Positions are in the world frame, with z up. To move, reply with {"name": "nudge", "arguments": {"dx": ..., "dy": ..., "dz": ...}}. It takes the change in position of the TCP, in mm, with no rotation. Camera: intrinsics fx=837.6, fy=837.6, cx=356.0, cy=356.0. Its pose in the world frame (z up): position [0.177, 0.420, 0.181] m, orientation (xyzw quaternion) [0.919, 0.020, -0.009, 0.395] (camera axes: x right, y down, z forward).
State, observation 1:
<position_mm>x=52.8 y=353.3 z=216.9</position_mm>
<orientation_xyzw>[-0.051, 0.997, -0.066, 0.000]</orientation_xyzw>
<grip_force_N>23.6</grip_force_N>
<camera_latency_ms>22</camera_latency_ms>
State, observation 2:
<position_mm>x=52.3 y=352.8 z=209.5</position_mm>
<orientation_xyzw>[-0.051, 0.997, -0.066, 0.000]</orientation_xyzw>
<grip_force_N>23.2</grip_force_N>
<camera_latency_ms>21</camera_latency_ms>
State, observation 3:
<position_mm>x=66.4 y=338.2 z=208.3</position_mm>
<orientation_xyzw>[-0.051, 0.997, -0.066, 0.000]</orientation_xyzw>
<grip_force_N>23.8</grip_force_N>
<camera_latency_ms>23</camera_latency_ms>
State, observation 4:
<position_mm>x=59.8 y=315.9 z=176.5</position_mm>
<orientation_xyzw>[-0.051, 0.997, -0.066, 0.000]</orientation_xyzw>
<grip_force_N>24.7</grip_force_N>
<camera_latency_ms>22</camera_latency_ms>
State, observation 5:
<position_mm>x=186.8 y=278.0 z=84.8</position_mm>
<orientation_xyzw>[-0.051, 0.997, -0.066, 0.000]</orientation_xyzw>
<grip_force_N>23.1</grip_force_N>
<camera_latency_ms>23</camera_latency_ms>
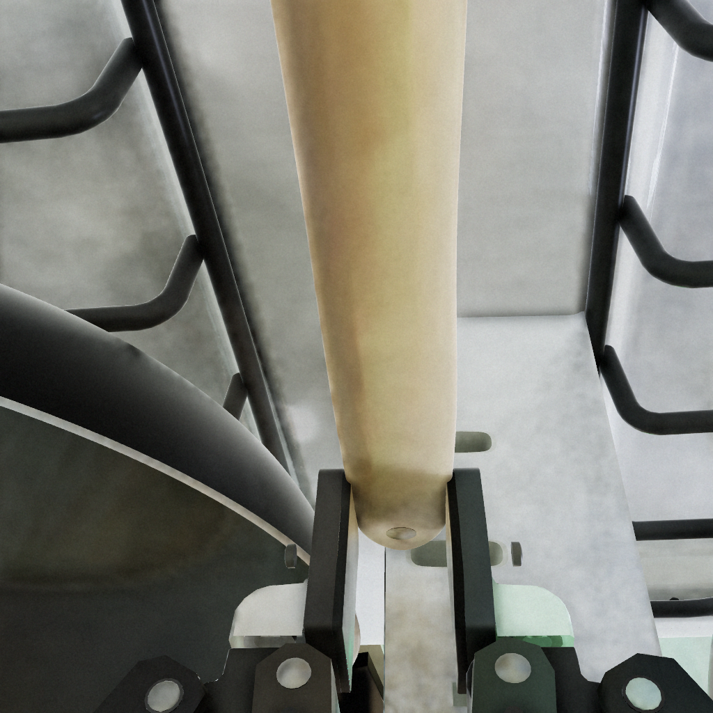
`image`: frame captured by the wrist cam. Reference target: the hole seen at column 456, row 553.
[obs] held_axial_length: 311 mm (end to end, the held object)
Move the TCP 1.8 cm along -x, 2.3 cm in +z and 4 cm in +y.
{"name": "nudge", "arguments": {"dx": -18.0, "dy": 40.0, "dz": 23.0}}

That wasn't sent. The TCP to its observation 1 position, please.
{"name": "nudge", "arguments": {"dx": -134.0, "dy": 75.3, "dz": 132.1}}
